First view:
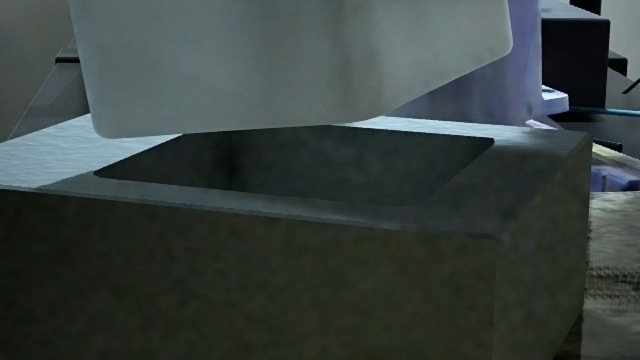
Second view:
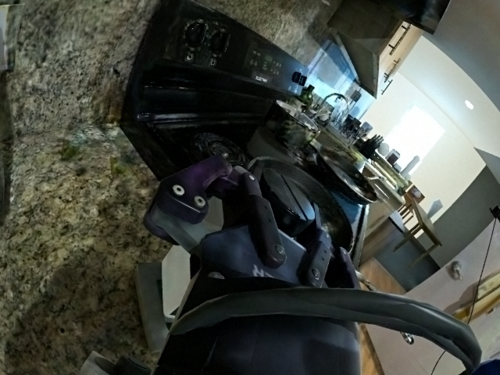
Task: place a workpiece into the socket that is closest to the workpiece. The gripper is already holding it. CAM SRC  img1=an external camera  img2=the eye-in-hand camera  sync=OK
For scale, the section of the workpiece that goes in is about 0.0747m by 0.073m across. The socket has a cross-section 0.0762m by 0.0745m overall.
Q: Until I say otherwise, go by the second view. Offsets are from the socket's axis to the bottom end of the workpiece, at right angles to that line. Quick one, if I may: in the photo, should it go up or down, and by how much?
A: Down, 2.1 mm

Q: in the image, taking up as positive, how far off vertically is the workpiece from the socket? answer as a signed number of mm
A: +2.1 mm

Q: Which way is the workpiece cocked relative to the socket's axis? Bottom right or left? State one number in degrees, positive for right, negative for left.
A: -8

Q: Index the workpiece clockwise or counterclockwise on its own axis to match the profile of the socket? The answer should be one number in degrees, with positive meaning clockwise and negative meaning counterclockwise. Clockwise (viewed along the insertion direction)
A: -11

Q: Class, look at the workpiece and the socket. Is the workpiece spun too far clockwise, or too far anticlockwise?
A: clockwise

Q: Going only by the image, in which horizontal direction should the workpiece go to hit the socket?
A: Rightward

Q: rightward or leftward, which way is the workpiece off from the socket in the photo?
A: leftward

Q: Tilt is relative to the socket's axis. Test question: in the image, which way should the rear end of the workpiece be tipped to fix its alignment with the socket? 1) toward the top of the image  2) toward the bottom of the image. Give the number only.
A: 2

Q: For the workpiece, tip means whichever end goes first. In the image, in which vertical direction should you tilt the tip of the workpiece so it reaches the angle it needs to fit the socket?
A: Up
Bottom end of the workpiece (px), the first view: [312, 95]
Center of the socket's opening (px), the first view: [306, 155]
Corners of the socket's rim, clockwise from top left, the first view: [81, 176], [225, 116], [501, 138], [415, 209]
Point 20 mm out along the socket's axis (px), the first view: [307, 70]
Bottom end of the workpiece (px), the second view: [190, 291]
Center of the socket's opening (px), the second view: [189, 298]
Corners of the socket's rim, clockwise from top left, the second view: [154, 272], [207, 269], [225, 321], [168, 332]
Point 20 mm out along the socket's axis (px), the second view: [194, 292]
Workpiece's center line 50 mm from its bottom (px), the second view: [211, 272]
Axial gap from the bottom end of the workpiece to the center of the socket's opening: 15.0 mm
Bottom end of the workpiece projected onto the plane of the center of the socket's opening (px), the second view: [186, 296]
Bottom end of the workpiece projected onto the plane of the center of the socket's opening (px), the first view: [311, 159]
